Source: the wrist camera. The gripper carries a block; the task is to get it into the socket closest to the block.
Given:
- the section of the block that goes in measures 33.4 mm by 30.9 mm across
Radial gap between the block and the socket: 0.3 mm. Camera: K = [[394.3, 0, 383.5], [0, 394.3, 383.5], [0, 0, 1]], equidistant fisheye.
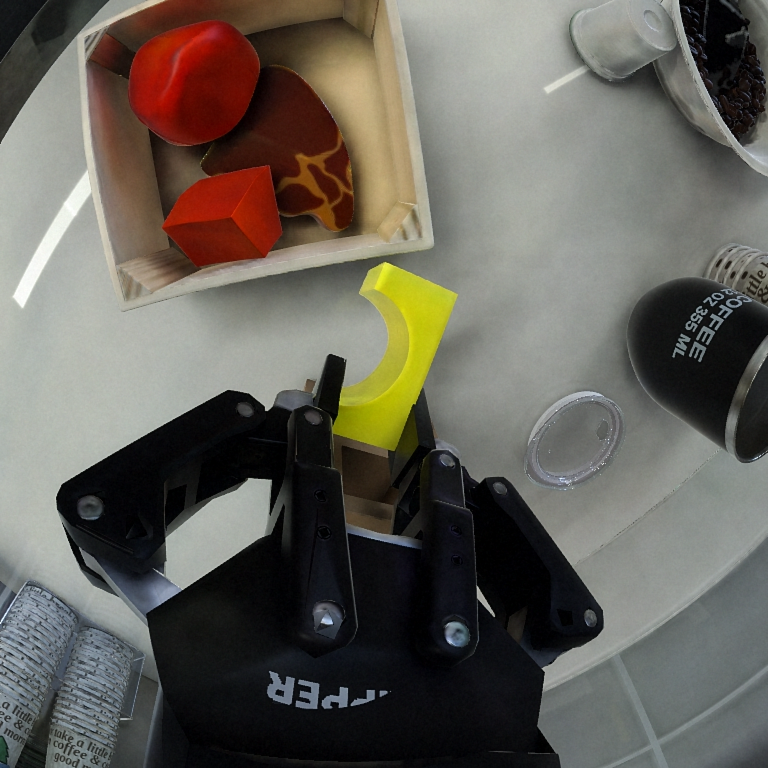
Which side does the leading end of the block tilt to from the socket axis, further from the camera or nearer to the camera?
Nearer
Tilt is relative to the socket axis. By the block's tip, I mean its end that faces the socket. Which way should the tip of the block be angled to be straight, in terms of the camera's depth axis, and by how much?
Away from the camera, 17°
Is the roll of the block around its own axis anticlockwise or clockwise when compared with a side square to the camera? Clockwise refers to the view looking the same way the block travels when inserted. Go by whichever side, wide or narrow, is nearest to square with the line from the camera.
Anticlockwise
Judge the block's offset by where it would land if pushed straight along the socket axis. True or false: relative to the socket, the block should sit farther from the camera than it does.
True
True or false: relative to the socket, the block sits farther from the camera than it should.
False
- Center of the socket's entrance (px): (375, 476)
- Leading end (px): (354, 430)
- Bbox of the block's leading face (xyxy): [315, 409, 393, 452]
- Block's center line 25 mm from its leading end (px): (378, 370)
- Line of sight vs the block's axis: 78°
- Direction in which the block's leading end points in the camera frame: [-0.37, 0.93, 0.08]
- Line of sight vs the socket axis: 56°
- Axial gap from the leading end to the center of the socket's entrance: 22 mm
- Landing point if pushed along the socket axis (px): (336, 472)
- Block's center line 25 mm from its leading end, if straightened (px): (379, 375)
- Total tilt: 17°
